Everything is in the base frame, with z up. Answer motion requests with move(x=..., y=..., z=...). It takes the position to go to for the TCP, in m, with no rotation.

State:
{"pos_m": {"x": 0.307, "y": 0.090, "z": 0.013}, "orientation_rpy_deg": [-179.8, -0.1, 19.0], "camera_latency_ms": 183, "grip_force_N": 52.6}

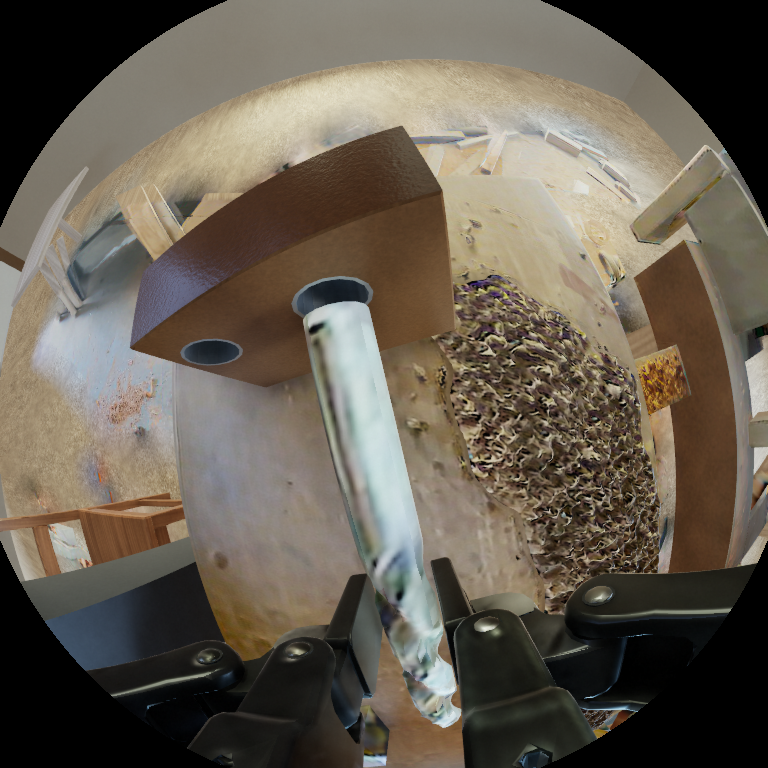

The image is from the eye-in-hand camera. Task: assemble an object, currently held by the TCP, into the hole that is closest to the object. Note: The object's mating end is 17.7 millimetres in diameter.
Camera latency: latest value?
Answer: 183 ms
